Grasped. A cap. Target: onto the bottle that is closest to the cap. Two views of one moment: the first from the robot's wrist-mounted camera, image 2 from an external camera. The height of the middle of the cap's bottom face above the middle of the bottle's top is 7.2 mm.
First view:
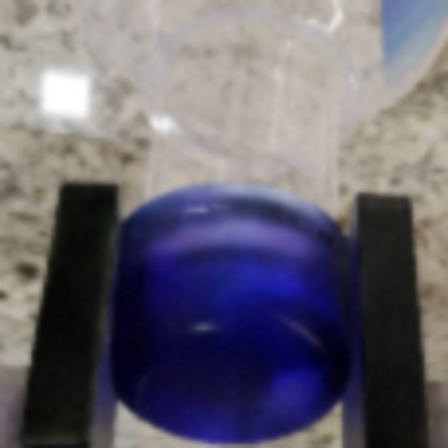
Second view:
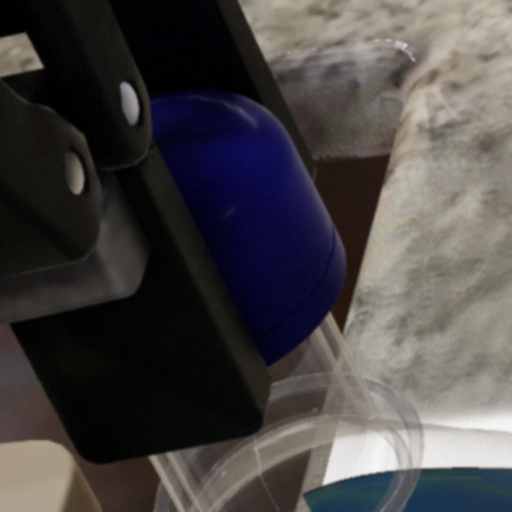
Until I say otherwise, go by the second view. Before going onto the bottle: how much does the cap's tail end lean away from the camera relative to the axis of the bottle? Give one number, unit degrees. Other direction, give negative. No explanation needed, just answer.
3
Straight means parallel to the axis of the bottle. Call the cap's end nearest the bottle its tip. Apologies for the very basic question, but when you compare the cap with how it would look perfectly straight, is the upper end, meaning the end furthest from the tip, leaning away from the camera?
Yes
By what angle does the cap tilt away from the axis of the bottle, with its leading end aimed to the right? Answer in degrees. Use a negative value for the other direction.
-1
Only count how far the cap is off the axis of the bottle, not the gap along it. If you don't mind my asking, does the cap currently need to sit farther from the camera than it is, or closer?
farther
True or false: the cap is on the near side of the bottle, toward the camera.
True
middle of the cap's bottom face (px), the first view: (231, 260)
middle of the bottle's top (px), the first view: (240, 207)
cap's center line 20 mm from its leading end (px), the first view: (227, 395)
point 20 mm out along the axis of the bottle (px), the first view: (227, 334)
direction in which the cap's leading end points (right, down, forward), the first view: [0.00, -0.71, 0.70]
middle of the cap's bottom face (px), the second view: (214, 303)
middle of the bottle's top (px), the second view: (221, 349)
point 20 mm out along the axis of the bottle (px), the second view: (154, 219)
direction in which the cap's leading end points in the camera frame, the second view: [0.34, 0.75, 0.57]
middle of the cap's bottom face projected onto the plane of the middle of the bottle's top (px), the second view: (238, 349)
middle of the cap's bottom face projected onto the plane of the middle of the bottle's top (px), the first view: (236, 217)
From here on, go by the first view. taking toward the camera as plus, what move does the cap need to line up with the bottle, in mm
+2.1 mm
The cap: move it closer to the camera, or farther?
Closer
